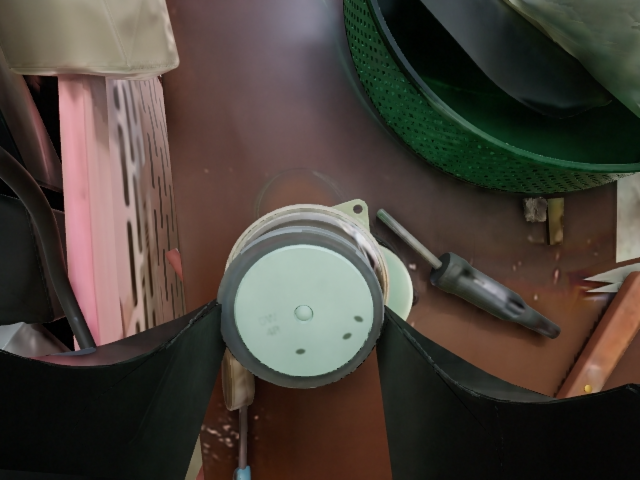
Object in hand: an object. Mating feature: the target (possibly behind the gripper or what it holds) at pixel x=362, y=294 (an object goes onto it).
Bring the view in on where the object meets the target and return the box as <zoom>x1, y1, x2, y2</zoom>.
<zoom>70, 70, 390, 390</zoom>
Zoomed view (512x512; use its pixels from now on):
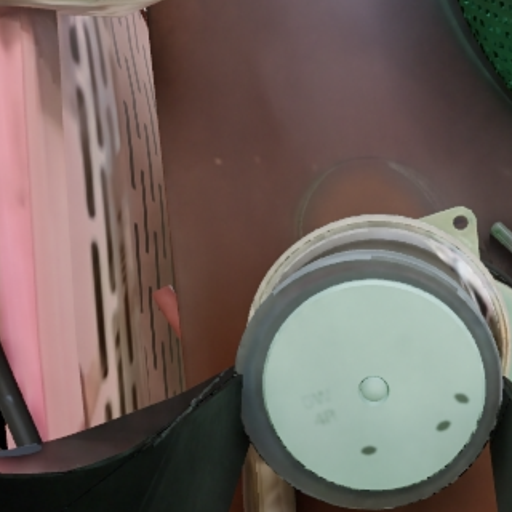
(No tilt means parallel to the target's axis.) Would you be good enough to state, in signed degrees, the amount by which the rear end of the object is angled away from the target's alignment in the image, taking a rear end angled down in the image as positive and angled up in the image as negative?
+12°
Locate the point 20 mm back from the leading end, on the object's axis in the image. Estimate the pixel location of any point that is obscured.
(376, 367)
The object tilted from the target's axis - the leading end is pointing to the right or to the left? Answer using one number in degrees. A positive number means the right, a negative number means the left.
3
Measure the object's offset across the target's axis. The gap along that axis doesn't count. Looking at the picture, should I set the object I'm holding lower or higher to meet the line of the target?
lower
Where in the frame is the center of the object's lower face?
(379, 343)
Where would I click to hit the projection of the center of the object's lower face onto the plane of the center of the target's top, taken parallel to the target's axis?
(379, 337)
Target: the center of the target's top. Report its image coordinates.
(467, 359)
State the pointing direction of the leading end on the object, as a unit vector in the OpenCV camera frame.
[0.01, -0.18, 0.98]
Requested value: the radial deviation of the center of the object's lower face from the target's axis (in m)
0.0299
